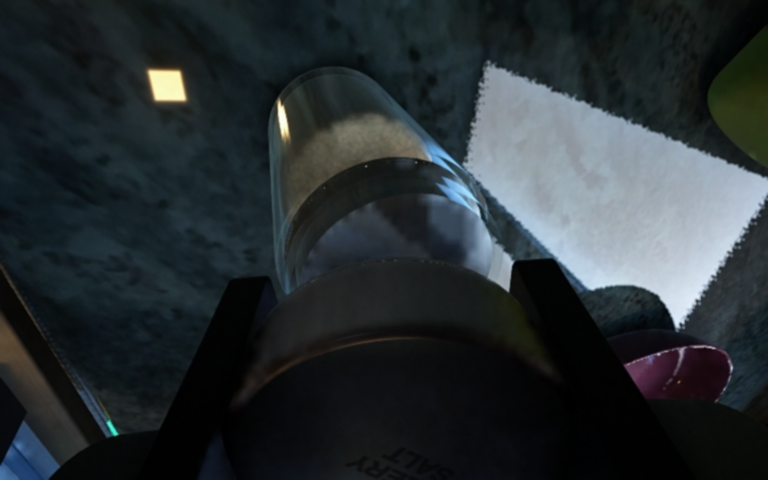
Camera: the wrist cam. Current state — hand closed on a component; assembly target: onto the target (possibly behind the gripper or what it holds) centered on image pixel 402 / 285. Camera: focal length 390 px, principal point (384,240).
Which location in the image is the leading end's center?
(395,378)

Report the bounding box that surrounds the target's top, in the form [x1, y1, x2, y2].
[288, 185, 504, 360]

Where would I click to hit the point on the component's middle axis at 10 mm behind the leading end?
(398,435)

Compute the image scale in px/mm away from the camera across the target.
3.9

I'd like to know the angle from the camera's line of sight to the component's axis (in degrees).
47°

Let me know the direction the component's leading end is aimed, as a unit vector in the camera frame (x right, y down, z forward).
[-0.02, -0.47, 0.88]

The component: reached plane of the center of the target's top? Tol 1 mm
no

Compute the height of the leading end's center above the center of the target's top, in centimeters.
1.44 cm

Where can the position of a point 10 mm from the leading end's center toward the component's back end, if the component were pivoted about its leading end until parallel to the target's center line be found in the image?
(414,438)

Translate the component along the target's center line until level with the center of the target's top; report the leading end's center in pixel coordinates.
(374,314)

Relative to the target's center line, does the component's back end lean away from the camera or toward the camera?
toward

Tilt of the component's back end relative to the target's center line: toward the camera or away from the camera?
toward

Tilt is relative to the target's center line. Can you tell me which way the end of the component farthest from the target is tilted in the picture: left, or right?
Left

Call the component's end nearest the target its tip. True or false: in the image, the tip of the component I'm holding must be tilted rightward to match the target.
False

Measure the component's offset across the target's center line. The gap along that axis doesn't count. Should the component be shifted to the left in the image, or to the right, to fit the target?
It should be shifted to the right.

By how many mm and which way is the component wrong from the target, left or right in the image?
6.7 mm left

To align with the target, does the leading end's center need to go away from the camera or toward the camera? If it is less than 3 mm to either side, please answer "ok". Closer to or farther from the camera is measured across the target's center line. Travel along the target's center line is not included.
toward

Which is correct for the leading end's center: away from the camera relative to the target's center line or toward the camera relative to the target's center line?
away
